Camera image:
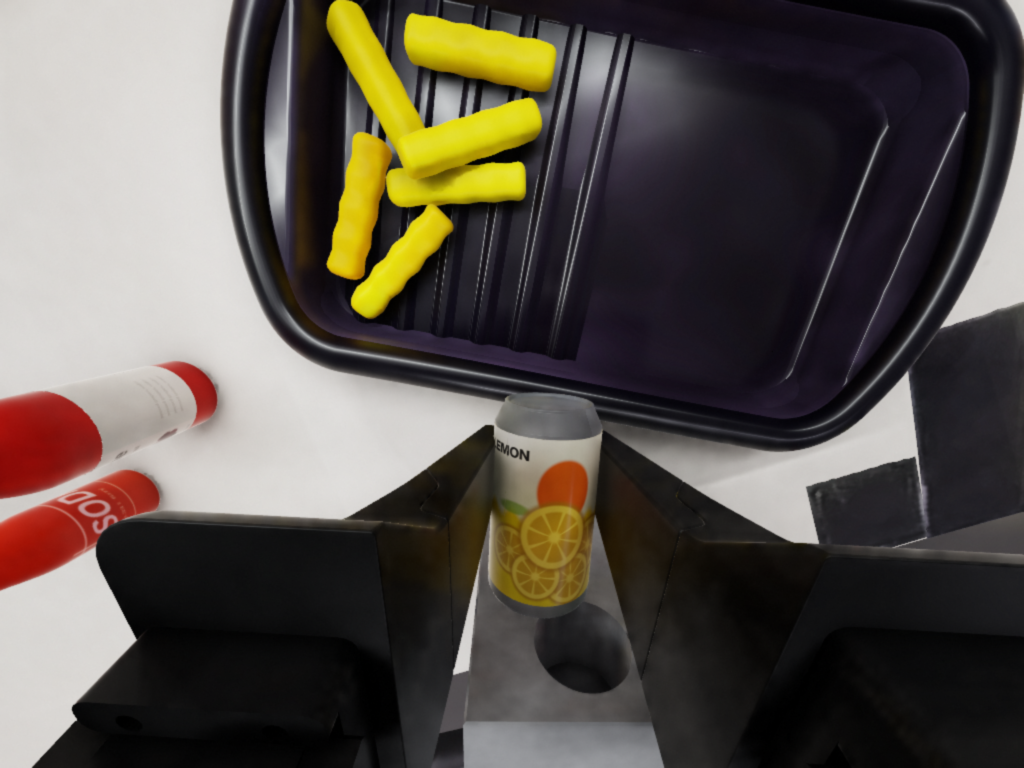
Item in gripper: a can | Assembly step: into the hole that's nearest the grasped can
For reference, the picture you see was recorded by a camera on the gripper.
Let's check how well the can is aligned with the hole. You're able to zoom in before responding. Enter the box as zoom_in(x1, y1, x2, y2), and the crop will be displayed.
zoom_in(280, 338, 710, 768)
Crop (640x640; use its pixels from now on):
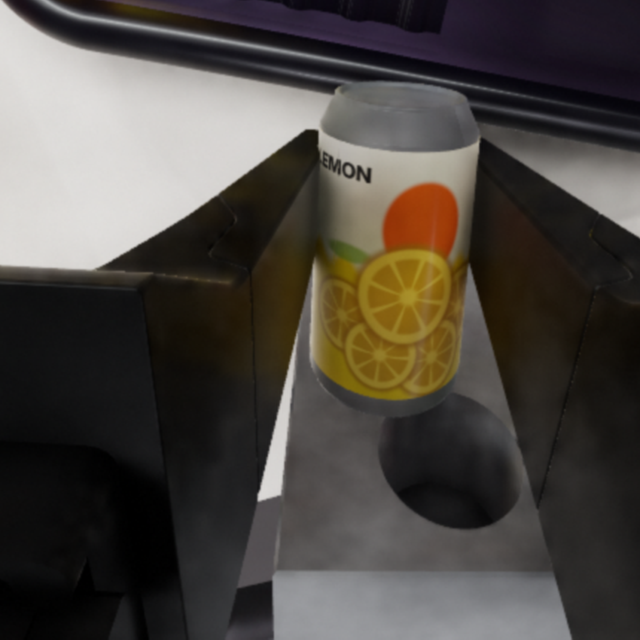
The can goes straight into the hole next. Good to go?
No. Tilt the can's back end 6.7° to the near side, pivoting on its leading end. Move the can 14.0 mm right and 3.2 mm to the far side. Then slide it straight in.
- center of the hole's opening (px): [449, 451]
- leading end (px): [383, 362]
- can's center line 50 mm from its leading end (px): [399, 107]
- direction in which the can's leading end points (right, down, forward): [-0.05, 0.99, 0.15]
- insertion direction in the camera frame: [-0.02, 0.96, 0.26]
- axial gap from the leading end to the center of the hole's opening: 22.3 mm
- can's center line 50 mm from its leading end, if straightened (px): [394, 116]
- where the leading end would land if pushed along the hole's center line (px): [378, 452]
